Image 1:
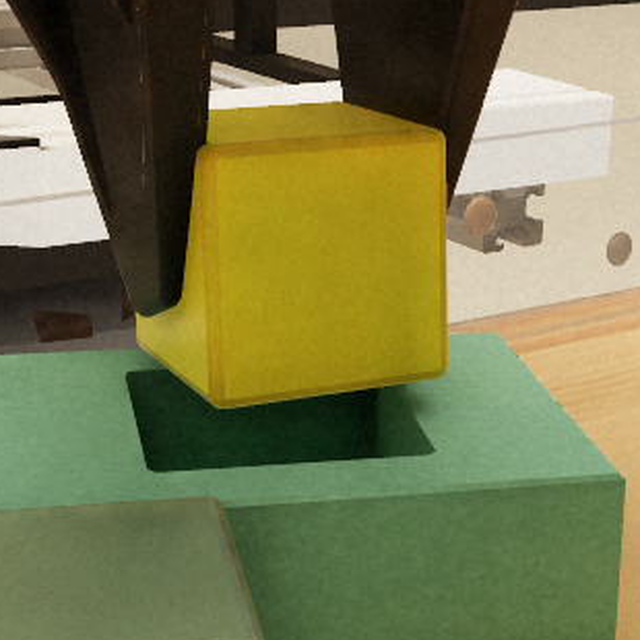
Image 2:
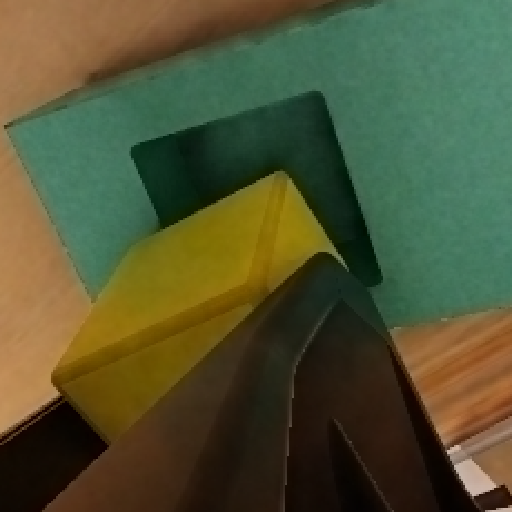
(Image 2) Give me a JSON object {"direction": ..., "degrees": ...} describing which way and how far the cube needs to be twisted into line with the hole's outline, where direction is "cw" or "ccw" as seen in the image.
{"direction": "cw", "degrees": 12}
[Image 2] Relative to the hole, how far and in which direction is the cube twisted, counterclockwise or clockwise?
It's twisted 12° counterclockwise.
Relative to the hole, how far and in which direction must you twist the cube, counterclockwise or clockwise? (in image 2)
Twist it 12° clockwise.
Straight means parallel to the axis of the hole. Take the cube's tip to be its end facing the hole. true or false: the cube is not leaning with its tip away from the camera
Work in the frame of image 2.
true
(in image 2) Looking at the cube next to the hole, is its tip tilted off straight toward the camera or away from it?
Its tip is tilted off toward the camera.
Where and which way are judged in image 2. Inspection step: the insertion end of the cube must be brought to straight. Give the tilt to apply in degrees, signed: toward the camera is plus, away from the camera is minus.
-2°
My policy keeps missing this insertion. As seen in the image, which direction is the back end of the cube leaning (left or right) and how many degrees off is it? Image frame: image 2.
Right, 4 degrees
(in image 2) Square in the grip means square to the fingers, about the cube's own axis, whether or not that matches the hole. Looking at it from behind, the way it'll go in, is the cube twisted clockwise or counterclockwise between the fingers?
clockwise
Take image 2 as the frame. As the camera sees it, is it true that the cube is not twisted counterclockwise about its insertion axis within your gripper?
Yes
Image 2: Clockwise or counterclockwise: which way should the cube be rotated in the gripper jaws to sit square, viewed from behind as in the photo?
Counterclockwise
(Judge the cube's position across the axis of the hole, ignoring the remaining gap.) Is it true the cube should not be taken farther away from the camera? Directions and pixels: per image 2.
Yes
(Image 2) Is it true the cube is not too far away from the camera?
No
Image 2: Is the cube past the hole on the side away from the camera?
Yes
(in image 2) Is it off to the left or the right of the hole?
right
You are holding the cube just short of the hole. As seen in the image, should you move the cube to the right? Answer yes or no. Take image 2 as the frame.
No
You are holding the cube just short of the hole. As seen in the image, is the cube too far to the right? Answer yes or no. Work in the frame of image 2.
Yes
